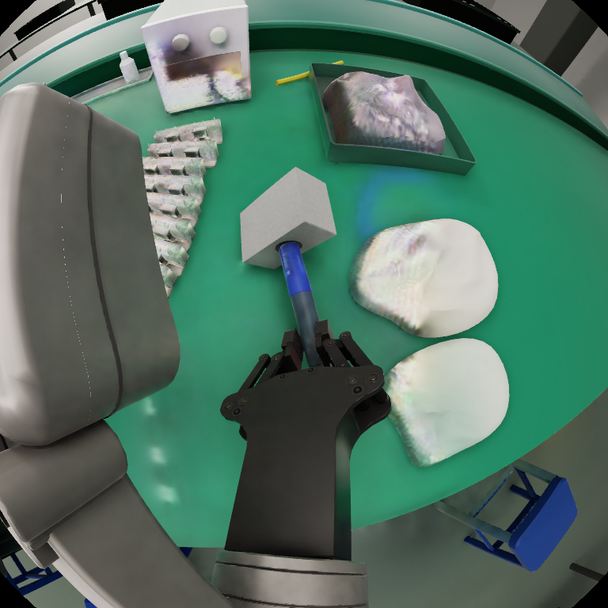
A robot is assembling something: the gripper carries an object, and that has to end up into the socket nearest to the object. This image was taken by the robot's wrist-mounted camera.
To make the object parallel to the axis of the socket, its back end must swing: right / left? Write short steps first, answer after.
Leading end at [288, 246]
50 mm back along its center line: [303, 304]
If it were straight, that would be at [296, 306]
The difference has a component of 7.9 px right
At about 1.34 px/mm, that's 7.9 / 1.34 = 5.9 mm
Its back end leans asin(5.9 / 50) = 7° that way, so its leading end points left
So: Left
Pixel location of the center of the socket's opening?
[288, 247]
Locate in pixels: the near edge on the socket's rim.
[287, 240]
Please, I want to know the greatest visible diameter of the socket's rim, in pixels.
27 px
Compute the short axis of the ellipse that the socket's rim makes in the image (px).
12 px
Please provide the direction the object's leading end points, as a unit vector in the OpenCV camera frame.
[-0.25, -0.93, 0.27]
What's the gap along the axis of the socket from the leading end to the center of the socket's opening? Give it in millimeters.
1.2 mm
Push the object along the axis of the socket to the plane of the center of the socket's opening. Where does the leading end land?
[288, 245]
